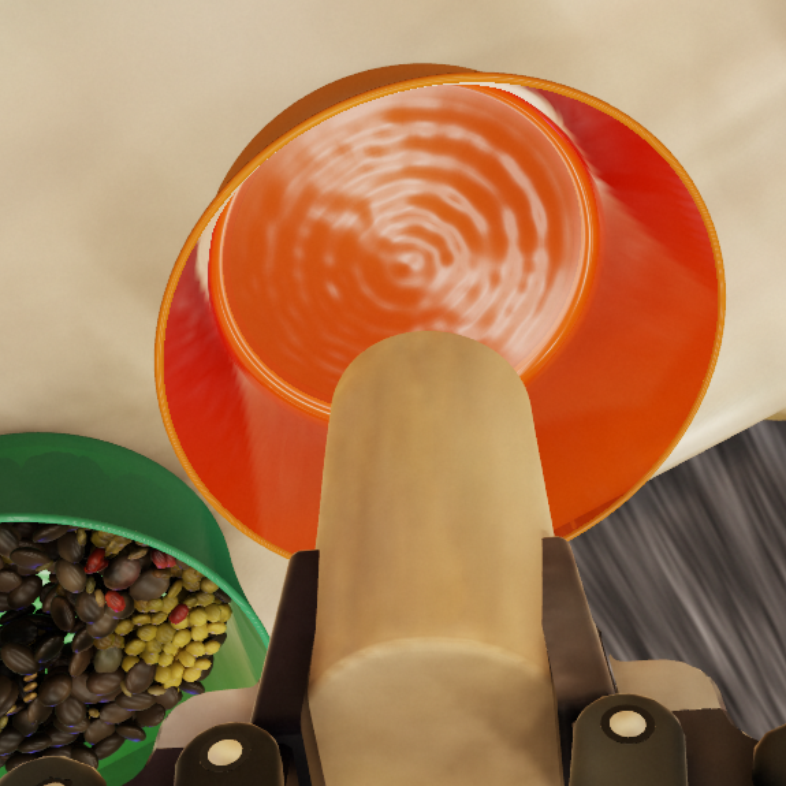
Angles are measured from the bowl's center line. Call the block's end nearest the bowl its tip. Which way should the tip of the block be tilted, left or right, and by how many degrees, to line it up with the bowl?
Left, 12 degrees

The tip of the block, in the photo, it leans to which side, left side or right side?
right

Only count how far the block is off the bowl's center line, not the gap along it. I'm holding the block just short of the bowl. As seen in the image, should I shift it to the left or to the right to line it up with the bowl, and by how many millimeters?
To the right, 8.4 mm

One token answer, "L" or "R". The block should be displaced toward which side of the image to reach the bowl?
R
